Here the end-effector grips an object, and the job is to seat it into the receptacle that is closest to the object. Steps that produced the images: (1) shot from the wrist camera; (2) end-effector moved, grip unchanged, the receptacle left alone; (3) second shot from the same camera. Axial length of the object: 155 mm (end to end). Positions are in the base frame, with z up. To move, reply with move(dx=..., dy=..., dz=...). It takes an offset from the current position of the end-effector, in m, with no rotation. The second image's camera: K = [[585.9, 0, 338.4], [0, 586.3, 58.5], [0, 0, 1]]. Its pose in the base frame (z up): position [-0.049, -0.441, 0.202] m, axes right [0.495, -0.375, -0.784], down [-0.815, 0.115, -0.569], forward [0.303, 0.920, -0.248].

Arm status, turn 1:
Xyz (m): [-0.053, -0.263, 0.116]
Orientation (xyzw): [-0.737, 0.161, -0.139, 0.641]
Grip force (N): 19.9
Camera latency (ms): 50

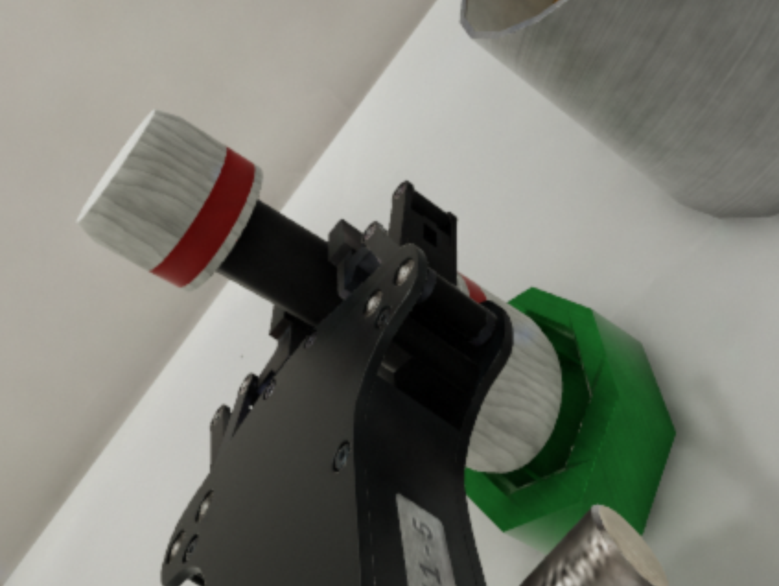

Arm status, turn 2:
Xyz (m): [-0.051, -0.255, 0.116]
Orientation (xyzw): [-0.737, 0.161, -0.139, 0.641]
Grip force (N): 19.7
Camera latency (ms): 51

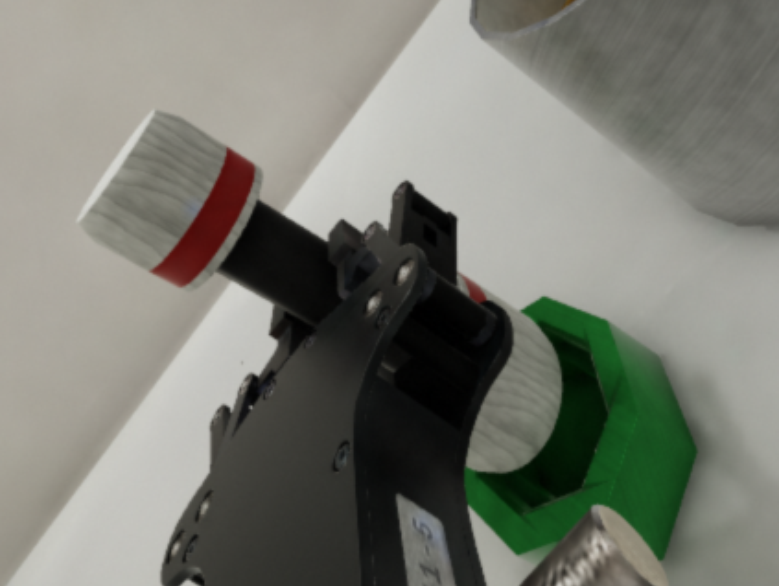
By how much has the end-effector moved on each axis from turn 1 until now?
[0.002, 0.008, 0.000]
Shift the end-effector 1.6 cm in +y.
move(dx=0.000, dy=0.016, dz=0.000)
